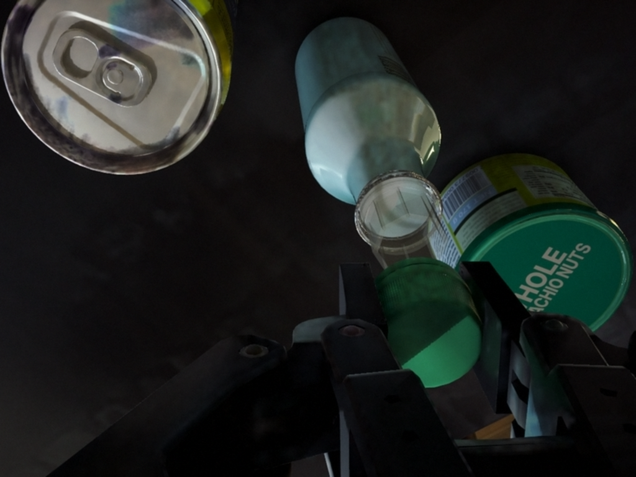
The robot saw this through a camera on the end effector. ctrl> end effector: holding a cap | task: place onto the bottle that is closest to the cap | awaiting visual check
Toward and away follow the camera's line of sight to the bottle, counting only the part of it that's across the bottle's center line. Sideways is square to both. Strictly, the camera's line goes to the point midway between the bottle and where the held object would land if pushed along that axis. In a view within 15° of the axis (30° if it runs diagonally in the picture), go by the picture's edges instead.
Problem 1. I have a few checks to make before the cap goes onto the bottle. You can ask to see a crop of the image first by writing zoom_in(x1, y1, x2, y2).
zoom_in(280, 140, 510, 370)
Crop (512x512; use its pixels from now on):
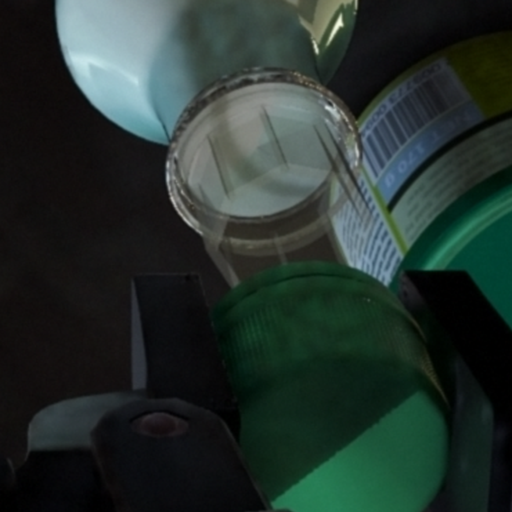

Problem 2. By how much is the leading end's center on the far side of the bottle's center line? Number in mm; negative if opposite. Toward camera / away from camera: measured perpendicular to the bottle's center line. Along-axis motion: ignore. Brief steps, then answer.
Leading end at [303, 357], bottle at [290, 236]
Gap along the axis ≈ 20.6 mm
Pushed straight on, it lands at [269, 256]
Its miss has a component of 12.6 px away from the camera
Scale that way ≈ 6.69 px/mm
Offset = 12.6 / 6.69 = 1.9 mm
Final answer: 1.9

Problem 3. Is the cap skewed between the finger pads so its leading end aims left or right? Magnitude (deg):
0°

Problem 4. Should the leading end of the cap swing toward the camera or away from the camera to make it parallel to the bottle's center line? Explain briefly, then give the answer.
If it were straight, the cap would be seen about 39° from end-on
It's seen about 33° from end-on
Its tail end leans 39 - 33 = 6° toward the camera, so its leading end points away from the camera
Final answer: Toward

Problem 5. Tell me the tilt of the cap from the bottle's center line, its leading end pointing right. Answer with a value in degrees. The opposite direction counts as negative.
1

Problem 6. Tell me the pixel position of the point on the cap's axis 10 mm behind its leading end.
[319, 407]

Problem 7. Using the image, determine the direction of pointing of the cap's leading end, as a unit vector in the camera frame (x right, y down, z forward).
[-0.03, -0.45, 0.89]

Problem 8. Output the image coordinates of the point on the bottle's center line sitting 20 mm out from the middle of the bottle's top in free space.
[326, 332]

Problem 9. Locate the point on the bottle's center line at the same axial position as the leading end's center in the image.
[327, 335]
